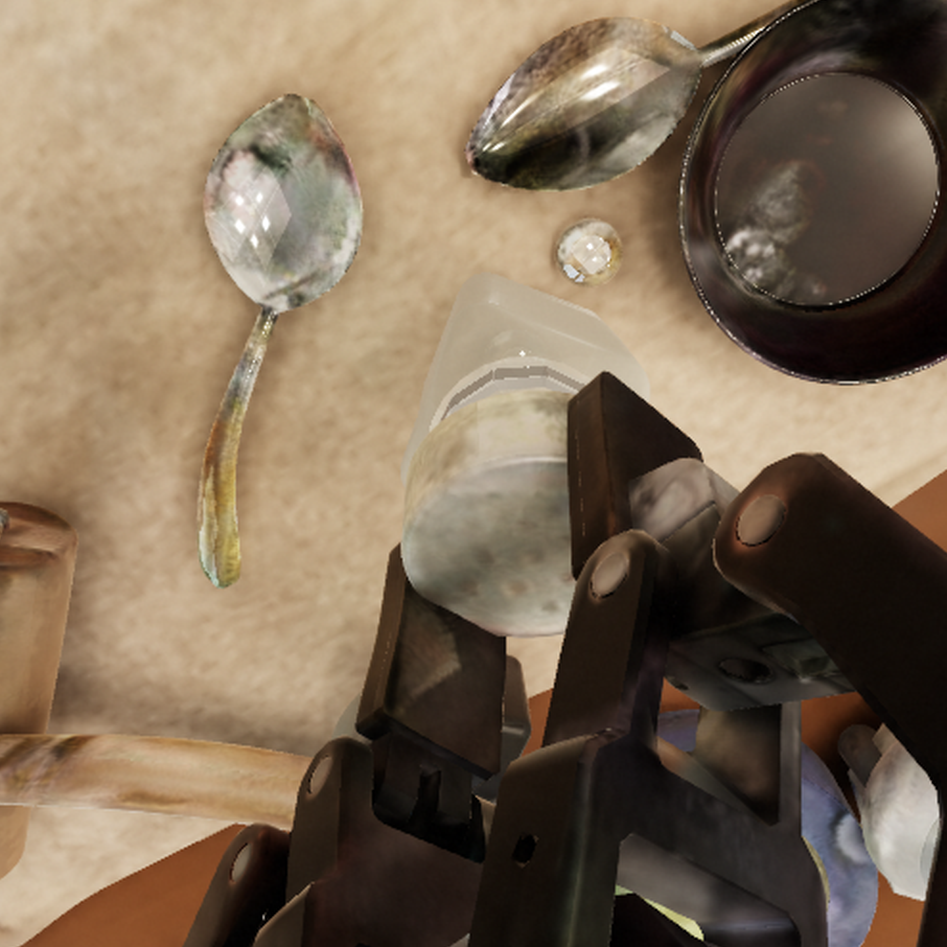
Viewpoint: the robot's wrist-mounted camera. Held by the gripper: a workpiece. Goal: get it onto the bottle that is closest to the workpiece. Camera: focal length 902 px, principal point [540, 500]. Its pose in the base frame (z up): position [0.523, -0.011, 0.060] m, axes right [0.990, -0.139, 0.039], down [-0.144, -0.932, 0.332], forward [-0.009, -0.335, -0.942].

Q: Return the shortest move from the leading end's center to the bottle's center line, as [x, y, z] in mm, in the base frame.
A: [-0.4, -1.5, 0.0]
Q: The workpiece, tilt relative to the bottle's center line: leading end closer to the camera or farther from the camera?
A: closer
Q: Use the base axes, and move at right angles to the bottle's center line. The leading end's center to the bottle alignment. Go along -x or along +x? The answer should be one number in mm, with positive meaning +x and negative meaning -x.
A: 0
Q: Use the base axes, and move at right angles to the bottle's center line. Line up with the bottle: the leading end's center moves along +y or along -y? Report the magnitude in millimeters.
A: 2 mm -y
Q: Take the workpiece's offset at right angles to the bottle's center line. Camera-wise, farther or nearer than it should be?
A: Nearer
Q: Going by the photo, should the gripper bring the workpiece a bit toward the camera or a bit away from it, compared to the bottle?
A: A bit away from the camera, 2 mm.
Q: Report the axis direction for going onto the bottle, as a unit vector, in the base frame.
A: [0.00, 0.00, -1.00]
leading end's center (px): [530, 485]
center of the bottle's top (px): [527, 473]
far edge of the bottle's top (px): [535, 565]
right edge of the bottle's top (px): [627, 464]
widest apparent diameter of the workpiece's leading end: 247 px
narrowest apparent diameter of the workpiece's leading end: 180 px
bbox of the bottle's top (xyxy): [427, 375, 625, 565]
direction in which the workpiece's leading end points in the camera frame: [-0.06, -0.71, 0.70]
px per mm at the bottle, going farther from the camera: 5.4
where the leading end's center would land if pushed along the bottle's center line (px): [528, 465]
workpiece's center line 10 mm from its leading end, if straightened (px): [532, 506]
